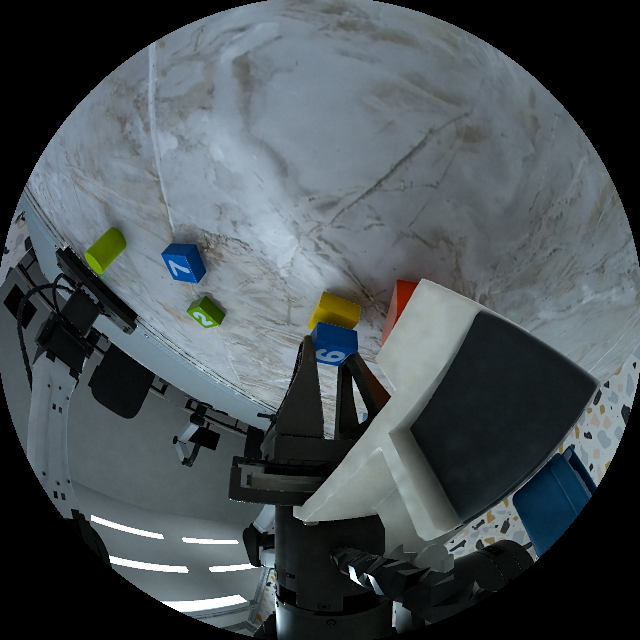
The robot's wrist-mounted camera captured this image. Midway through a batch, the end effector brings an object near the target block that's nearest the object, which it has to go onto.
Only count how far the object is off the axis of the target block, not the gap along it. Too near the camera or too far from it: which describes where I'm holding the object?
Too far from it.
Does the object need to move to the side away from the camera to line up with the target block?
No
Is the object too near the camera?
No
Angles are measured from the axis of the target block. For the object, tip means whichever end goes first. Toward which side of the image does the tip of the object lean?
Left
